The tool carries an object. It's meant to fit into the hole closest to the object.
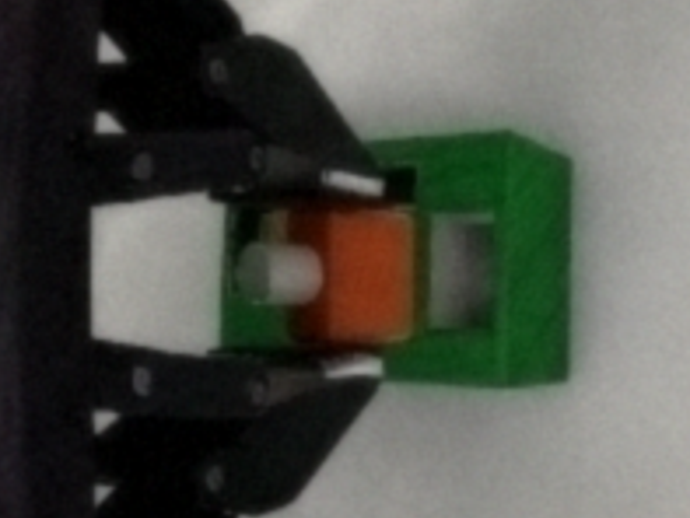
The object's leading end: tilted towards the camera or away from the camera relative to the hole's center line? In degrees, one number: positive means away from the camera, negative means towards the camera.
-6.1
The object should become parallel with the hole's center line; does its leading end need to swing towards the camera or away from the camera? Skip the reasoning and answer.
away
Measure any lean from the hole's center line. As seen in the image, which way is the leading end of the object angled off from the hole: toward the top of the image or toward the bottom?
top
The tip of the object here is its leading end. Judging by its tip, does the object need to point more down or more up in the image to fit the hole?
down
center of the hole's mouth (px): (459, 271)
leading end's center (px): (392, 276)
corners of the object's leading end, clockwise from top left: (369, 218), (418, 216), (417, 337), (368, 334)
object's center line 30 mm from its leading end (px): (279, 274)
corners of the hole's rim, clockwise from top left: (430, 213), (493, 210), (490, 332), (426, 330)
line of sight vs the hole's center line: 30.9°
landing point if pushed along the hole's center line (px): (459, 285)
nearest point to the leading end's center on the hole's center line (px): (392, 261)
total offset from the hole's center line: 3.0 mm
